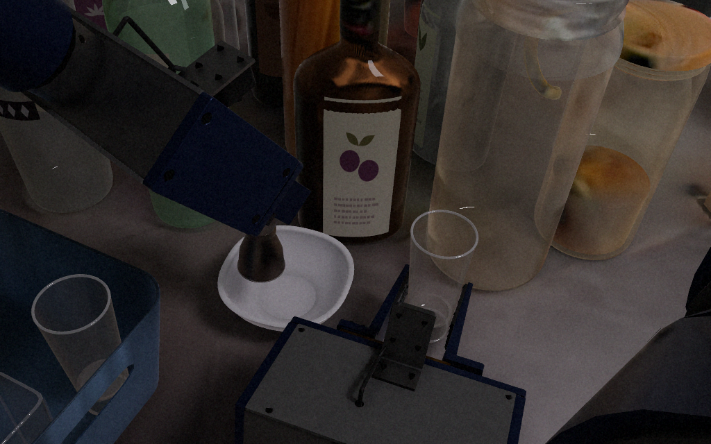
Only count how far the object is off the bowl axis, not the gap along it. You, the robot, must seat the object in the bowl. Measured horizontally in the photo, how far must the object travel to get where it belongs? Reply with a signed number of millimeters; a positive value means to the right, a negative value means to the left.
+19 mm

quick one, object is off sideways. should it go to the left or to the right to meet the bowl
to the right

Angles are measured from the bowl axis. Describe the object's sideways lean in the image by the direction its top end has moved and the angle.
Right, 3°

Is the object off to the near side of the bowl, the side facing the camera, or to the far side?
near
